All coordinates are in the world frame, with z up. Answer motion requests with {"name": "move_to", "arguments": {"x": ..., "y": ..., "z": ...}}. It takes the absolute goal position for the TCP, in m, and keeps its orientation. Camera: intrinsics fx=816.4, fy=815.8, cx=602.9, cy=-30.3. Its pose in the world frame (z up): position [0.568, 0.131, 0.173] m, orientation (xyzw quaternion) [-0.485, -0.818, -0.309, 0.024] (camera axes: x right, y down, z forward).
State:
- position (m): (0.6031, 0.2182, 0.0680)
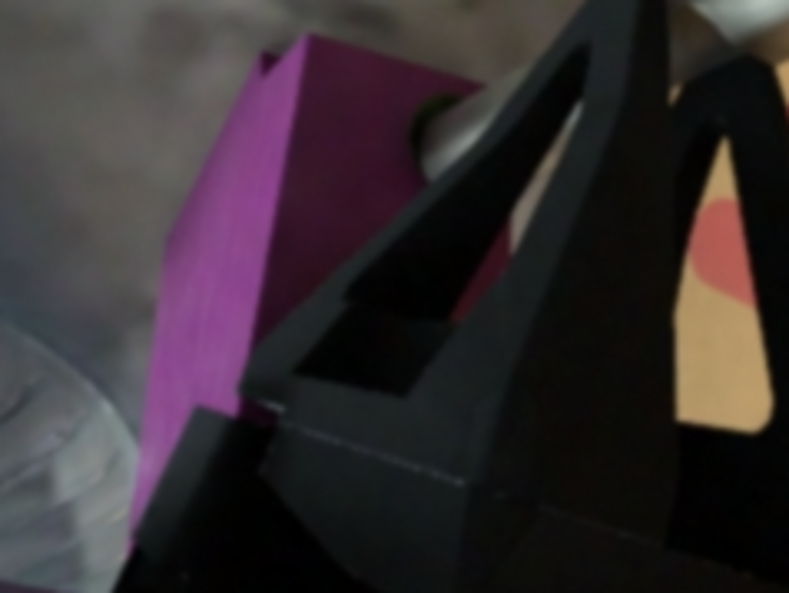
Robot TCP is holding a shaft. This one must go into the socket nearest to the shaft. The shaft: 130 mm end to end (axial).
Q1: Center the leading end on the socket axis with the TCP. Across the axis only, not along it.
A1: {"name": "move_to", "arguments": {"x": 0.6009, "y": 0.2181, "z": 0.0642}}
